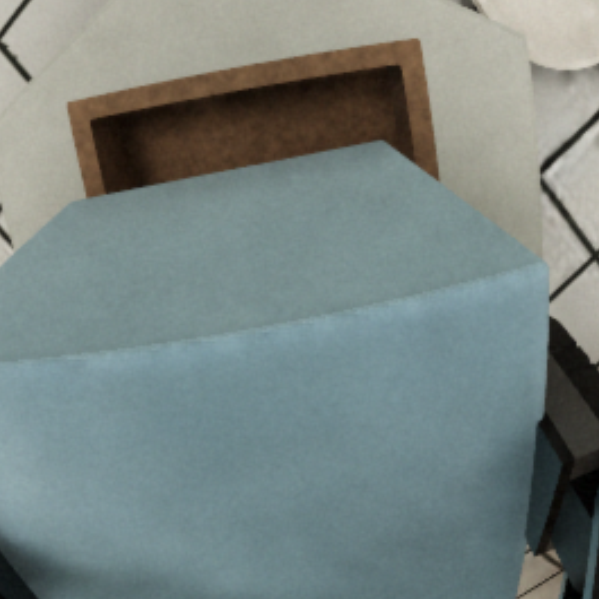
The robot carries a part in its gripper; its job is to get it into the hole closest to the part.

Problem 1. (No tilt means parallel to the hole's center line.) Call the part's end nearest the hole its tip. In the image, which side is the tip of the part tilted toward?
Left
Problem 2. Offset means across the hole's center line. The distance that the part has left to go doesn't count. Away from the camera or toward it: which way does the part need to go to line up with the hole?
toward
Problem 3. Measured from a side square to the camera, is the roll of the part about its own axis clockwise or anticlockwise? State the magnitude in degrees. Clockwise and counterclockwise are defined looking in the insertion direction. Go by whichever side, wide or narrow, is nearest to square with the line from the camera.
10° anticlockwise
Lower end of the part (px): (255, 314)
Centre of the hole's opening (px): (267, 244)
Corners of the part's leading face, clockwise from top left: (69, 200), (384, 138), (414, 399), (153, 444)
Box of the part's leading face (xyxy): [69, 138, 414, 444]
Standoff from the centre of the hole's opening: 6.8 mm
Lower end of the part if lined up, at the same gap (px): (265, 254)
